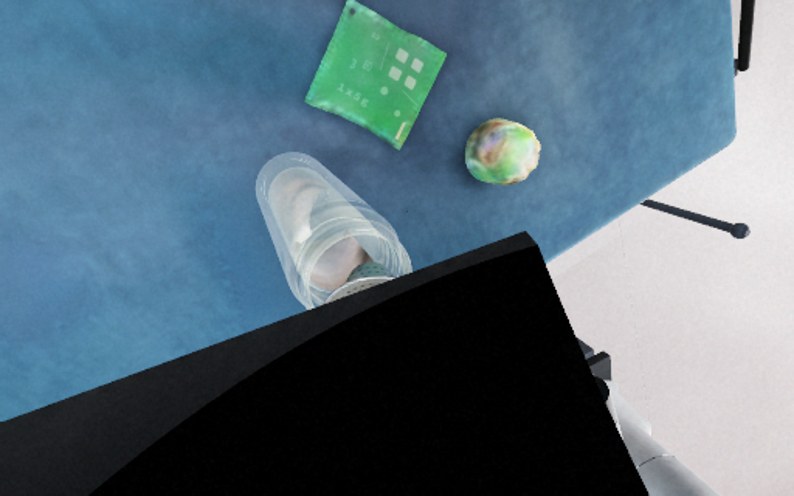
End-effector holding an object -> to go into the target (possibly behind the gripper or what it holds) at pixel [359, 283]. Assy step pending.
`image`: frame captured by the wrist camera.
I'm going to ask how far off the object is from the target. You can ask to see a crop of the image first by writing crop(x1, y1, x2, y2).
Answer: crop(250, 170, 480, 400)
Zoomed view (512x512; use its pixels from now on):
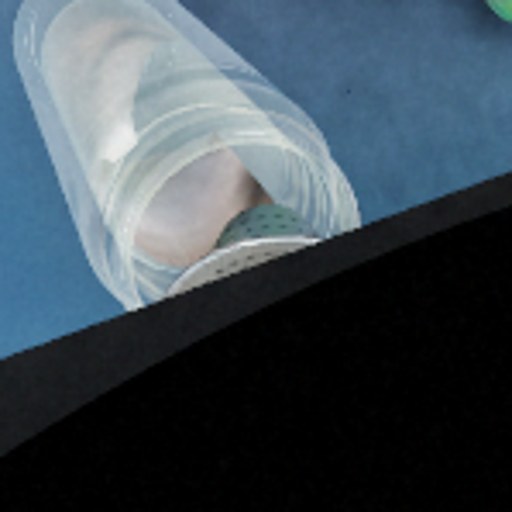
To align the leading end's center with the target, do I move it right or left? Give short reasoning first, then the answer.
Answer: Leading end at (267, 242), target at (243, 251)
Gap along the axis ≈ 6.1 mm
Pushed straight in, it lands at (258, 231)
Its miss has a component of 15.4 px right
Scale that way ≈ 4.47 px/mm
Offset = 15.4 / 4.47 = 3.4 mm
Answer: Left
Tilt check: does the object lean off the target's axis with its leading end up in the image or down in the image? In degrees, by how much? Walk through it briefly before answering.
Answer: Leading end at (267, 242)
10 mm back along its center line: (270, 273)
If it were straight, that would be at (282, 262)
The difference has a component of 10.7 px down in the image
At about 4.44 px/mm, that's 10.7 / 4.44 = 2.4 mm
Its rear end leans asin(2.4 / 10) = 14° that way, so its leading end points up in the image
Answer: Up, 14°
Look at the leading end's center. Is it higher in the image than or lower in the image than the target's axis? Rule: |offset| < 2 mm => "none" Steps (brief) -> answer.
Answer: Leading end at (267, 242), target at (243, 251)
Gap along the axis ≈ 6.1 mm
Pushed straight in, it lands at (258, 231)
Its miss has a component of 17.7 px up in the image
Scale that way ≈ 4.2 px/mm
Offset = 17.7 / 4.2 = 4.2 mm
Answer: Higher
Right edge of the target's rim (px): (348, 234)
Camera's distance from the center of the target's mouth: 21.9 cm
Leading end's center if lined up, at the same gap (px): (251, 262)
